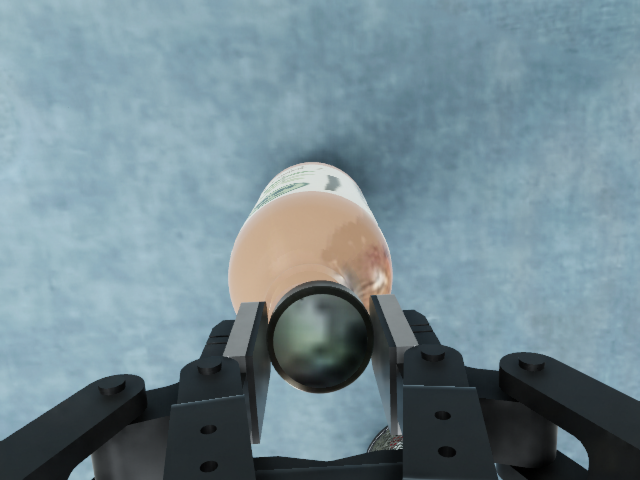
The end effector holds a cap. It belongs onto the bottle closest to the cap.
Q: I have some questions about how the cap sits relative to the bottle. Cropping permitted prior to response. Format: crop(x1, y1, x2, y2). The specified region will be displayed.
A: crop(210, 260, 400, 450)
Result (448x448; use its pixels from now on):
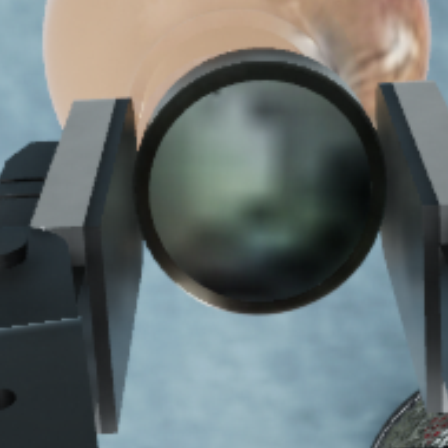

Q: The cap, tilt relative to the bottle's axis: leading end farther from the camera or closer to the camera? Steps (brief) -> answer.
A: If it were straight, the cap would be seen about 22° from end-on
It's seen about 11° from end-on
Its back end leans 22 - 11 = 11° closer to the camera, so its leading end points farther from the camera
Answer: Farther

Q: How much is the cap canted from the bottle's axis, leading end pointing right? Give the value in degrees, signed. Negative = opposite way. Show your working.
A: Leading end at (258, 164)
10 mm back along its center line: (258, 181)
If it were straight, that would be at (259, 197)
The difference has a component of 1.2 px left
At about 8.45 px/mm, that's 1.2 / 8.45 = 0.1 mm
Its back end leans asin(0.1 / 10) = 1° that way, so its leading end points right
Answer: +1

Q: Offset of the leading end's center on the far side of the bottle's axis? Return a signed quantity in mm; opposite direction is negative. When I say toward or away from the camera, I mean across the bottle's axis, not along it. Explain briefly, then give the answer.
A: Leading end at (258, 164), bottle at (234, 145)
Gap along the axis ≈ 8.0 mm
Pushed straight on, it lands at (258, 140)
Its miss has a component of 5.0 px closer to the camera
Scale that way ≈ 7.13 px/mm
Offset = 5.0 / 7.13 = 0.7 mm
Answer: -0.7

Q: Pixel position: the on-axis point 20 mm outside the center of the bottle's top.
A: (233, 209)

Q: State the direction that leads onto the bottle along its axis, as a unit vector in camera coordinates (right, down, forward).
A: [-0.01, -0.23, 0.97]
